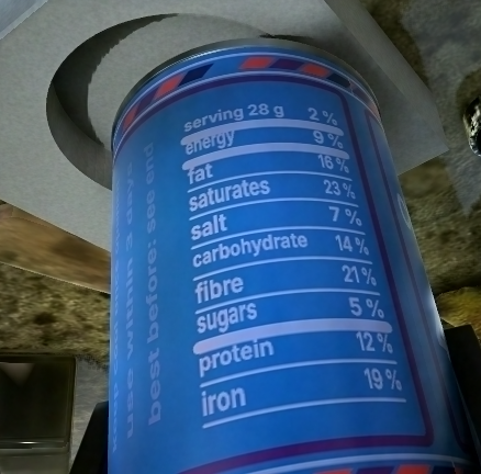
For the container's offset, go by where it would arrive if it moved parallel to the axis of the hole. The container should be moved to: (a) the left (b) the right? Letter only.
a
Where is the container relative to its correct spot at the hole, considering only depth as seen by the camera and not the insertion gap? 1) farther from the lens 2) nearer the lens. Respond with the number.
2
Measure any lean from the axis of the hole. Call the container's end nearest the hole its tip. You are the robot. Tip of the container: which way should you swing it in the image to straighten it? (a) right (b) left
a
